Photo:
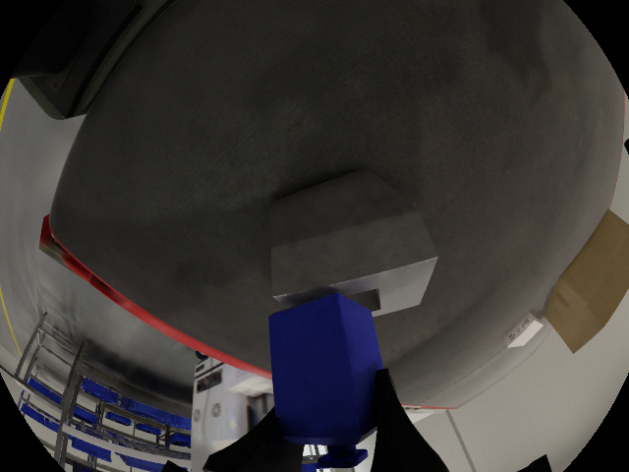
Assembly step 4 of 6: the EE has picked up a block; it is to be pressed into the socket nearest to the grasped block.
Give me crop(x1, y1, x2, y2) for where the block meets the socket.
crop(140, 142, 470, 472)
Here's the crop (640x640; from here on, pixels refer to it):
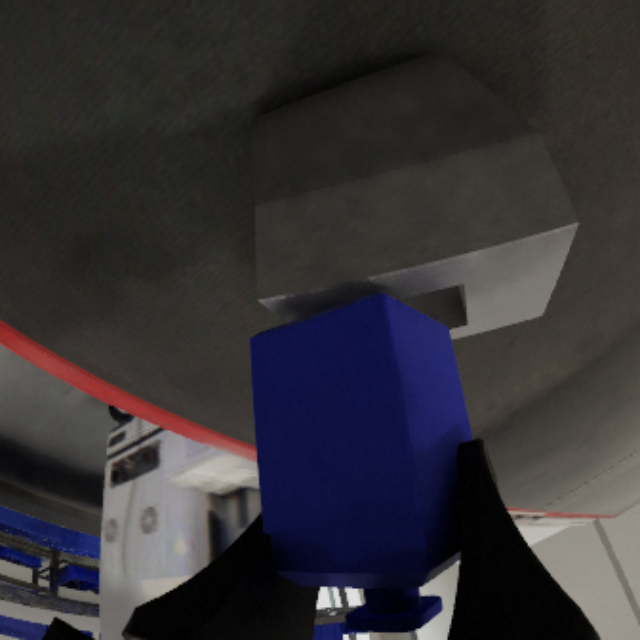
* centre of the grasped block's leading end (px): (353, 329)
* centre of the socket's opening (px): (399, 322)
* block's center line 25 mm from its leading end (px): (364, 408)
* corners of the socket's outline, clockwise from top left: (312, 317), (464, 283), (468, 325), (351, 350)
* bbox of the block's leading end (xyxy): [250, 286, 446, 357]
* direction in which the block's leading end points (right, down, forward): [-0.12, -0.79, 0.60]
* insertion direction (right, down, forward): [-0.11, -0.80, 0.58]
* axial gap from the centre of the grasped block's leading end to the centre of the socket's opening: 5.4 mm
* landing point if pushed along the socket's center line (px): (351, 313)
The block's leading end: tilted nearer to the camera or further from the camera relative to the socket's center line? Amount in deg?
further, 1.0°
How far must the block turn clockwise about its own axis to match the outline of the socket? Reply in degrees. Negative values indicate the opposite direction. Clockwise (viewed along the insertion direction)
17.6
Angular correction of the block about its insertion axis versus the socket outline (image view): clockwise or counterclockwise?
clockwise
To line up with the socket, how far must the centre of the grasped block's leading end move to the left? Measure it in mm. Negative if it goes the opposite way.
-15.2
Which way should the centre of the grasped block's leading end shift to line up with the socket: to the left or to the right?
right
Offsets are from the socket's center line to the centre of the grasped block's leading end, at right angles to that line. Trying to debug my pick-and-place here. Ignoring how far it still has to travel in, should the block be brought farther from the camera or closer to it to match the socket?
Farther
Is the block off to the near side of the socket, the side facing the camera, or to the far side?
near
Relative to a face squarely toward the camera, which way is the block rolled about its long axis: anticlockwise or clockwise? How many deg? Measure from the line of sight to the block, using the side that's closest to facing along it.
anticlockwise, 29.7°
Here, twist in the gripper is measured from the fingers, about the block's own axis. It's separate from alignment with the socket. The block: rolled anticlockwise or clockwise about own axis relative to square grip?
anticlockwise
